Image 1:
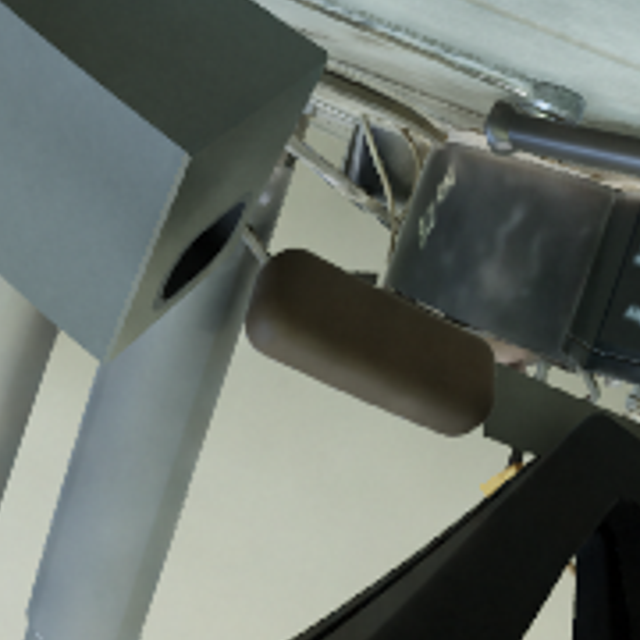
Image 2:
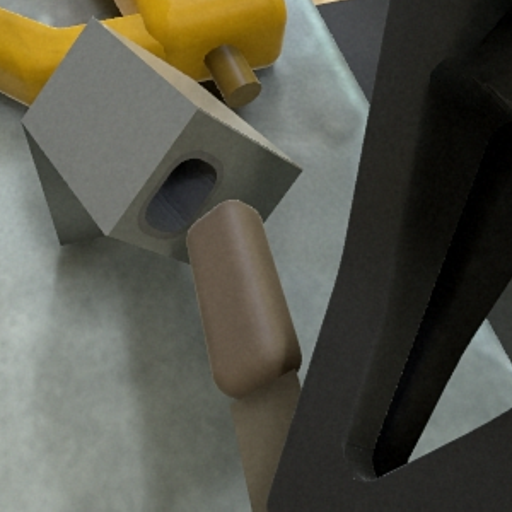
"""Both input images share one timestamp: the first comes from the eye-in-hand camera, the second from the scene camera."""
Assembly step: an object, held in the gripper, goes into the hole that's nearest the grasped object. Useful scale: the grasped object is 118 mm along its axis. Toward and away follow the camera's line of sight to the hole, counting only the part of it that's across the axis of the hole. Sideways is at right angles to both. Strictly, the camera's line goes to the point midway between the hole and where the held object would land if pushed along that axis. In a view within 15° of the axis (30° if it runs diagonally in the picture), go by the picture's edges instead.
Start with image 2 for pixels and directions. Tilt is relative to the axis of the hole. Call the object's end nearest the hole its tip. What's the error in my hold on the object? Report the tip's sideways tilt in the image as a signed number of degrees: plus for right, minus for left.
24°
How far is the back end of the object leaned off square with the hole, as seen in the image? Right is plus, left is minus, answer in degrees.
-24°
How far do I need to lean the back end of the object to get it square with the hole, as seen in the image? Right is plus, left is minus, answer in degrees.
24°
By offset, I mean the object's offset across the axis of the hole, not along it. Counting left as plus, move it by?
2.6 mm
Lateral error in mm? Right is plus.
2.6 mm
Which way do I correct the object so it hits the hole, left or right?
left
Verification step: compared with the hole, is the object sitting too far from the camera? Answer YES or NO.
YES
